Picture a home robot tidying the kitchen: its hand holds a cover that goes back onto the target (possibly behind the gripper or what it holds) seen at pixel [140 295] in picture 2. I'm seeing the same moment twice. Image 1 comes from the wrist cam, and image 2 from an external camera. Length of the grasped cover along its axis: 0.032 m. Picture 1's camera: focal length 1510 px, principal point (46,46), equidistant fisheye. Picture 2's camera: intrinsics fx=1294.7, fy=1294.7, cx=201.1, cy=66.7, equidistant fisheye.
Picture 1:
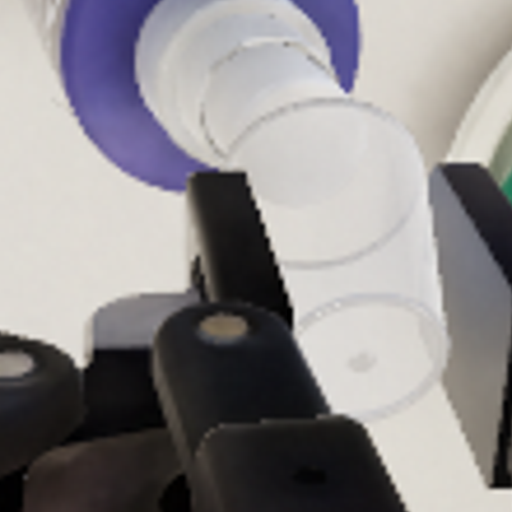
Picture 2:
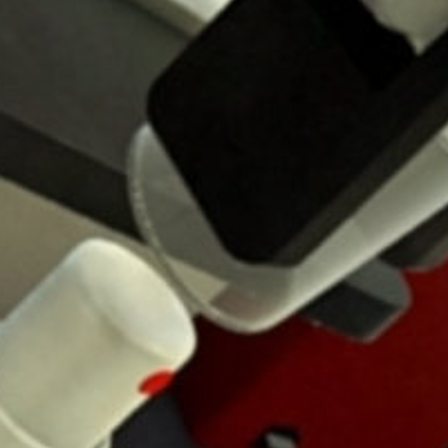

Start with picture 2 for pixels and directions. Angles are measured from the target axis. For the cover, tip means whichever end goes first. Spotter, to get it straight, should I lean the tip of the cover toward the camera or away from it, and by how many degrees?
Toward the camera, 14°
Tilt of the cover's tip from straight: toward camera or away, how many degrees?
Away, 14°
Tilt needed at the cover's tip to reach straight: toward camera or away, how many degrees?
Toward, 14°
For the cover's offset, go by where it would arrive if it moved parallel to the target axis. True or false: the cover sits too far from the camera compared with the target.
False
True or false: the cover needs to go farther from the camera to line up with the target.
True
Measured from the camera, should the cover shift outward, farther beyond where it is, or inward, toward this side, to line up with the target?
Outward
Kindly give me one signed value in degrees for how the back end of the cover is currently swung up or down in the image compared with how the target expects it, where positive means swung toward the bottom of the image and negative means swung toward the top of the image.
+12°
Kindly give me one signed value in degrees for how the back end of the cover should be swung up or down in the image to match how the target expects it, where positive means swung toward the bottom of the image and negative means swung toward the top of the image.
-12°
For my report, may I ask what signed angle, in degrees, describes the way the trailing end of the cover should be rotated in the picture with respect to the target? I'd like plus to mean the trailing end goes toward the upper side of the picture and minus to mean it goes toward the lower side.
+12°
